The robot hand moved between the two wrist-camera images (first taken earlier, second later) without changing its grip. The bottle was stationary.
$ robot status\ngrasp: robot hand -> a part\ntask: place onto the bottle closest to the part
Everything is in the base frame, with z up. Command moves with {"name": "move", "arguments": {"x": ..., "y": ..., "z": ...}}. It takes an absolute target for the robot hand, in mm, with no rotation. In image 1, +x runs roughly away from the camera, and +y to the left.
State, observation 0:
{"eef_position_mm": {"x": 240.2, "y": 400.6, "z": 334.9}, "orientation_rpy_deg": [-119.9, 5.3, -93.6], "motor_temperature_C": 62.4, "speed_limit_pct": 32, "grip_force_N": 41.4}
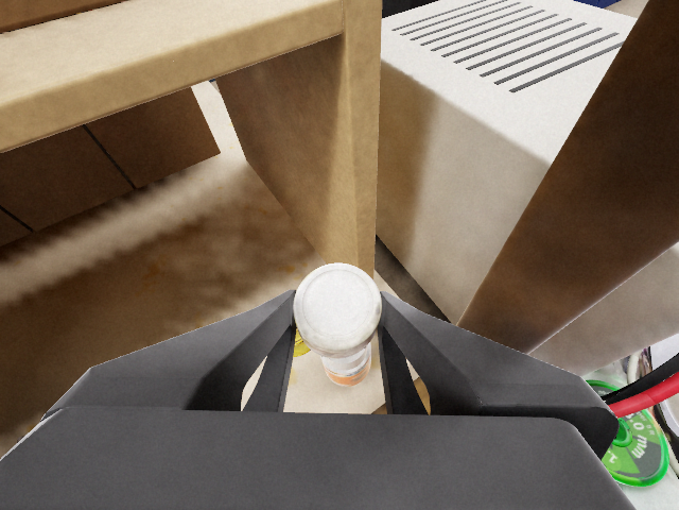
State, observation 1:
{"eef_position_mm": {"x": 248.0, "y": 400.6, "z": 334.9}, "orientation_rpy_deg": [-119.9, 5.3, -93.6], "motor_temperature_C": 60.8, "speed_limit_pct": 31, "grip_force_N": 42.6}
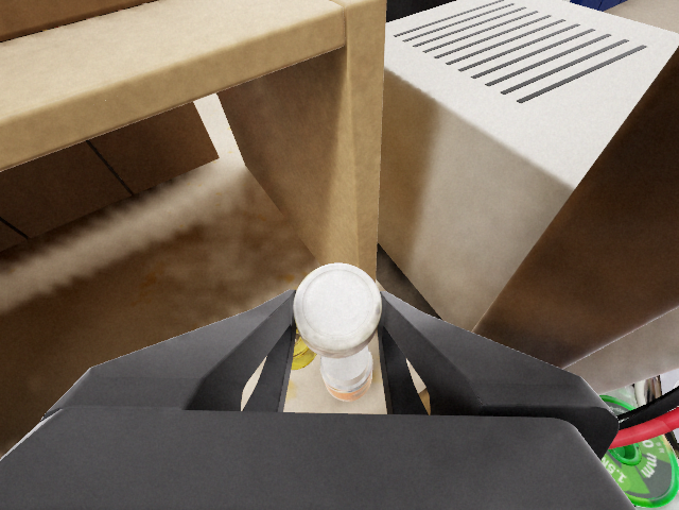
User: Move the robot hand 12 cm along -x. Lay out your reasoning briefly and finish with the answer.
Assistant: Now at {"x": 248.0, "y": 400.6, "z": 334.9}
Move by {"x": -120.0, "y": 0.0, "z": 0.0}
x: 248.0 - 120.0 = 128.0
y: 400.6 + 0.0 = 400.6
z: 334.9 + 0.0 = 334.9
=> {"name": "move", "arguments": {"x": 128.0, "y": 400.6, "z": 334.9}}
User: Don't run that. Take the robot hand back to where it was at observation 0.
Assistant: {"name": "move", "arguments": {"x": 240.2, "y": 400.6, "z": 334.9}}
